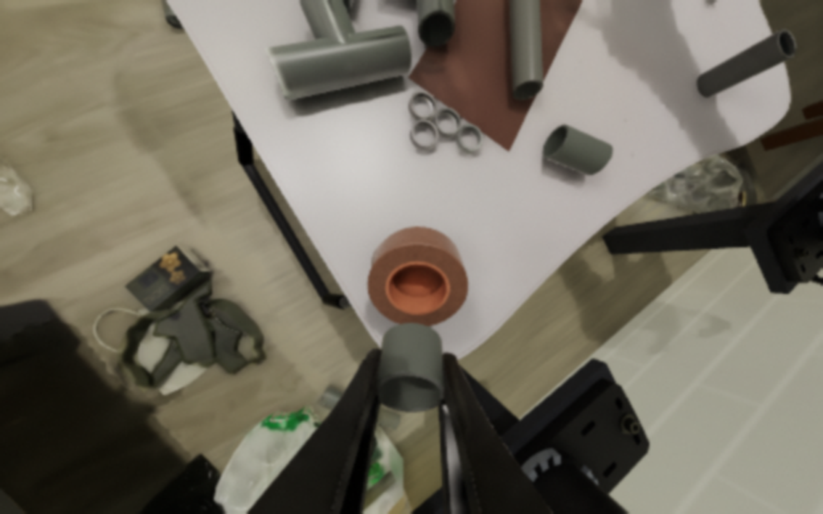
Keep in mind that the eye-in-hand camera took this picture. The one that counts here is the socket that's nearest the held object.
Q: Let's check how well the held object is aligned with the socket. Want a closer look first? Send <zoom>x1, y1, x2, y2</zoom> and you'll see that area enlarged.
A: <zoom>310, 200, 530, 420</zoom>
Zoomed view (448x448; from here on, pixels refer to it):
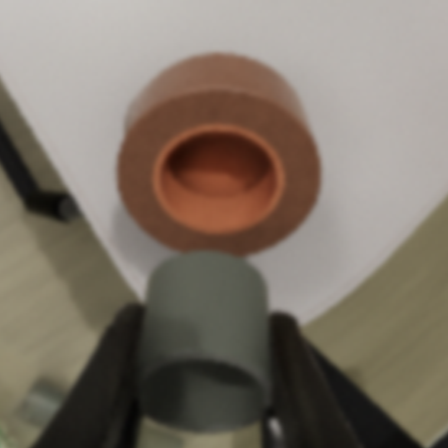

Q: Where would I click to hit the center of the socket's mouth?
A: (218, 182)

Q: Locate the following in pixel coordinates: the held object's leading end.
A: (207, 292)

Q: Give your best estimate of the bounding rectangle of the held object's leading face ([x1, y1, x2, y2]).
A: [146, 249, 268, 330]

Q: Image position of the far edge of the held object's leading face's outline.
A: (206, 330)

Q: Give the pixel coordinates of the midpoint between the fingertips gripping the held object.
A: (205, 328)

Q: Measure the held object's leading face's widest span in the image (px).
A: 122

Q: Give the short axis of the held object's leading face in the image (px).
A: 80

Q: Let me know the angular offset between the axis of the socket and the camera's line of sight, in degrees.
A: 35

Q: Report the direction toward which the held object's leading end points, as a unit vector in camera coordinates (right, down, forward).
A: [0.04, -0.53, 0.85]

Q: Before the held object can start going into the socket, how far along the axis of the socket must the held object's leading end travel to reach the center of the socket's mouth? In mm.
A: 26.1 mm

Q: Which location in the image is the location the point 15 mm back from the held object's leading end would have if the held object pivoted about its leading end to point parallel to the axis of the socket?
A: (204, 355)

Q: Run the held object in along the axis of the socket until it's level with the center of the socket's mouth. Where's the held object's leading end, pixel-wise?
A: (209, 214)

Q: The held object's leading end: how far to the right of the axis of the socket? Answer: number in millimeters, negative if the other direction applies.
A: -1.9

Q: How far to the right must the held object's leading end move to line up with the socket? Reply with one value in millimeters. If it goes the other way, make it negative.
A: 1.9

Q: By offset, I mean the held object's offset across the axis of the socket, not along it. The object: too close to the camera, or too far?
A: Too far

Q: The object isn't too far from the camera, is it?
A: Yes, it is.

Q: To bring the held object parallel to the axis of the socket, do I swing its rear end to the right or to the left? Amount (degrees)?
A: 0°

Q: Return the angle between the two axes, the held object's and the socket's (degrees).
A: 5
